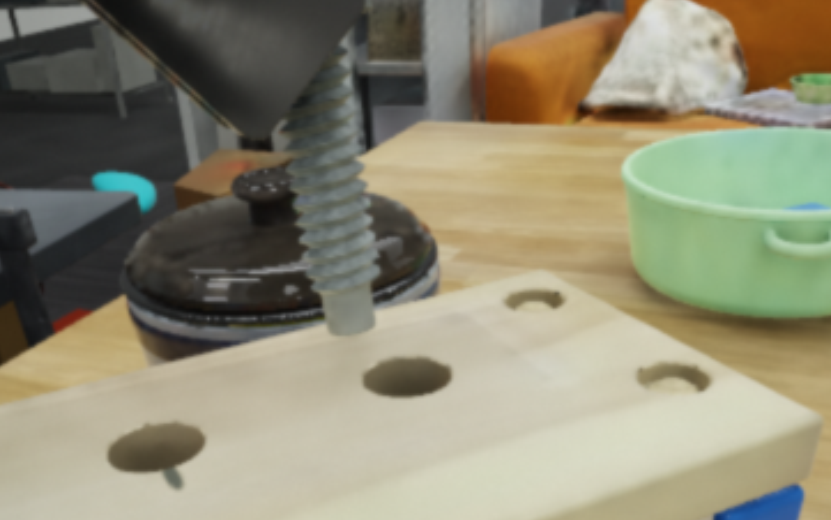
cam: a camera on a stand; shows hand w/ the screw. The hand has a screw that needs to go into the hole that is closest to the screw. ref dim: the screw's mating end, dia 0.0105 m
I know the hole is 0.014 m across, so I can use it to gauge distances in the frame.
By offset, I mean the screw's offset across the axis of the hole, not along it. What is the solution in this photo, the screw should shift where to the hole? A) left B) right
B

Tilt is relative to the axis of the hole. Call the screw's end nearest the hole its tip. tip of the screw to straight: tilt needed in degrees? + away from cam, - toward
+7°

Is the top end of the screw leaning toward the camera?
No

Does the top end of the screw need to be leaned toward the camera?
Yes

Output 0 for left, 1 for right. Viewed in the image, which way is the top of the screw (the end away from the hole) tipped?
0

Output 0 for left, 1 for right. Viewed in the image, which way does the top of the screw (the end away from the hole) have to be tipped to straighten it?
1
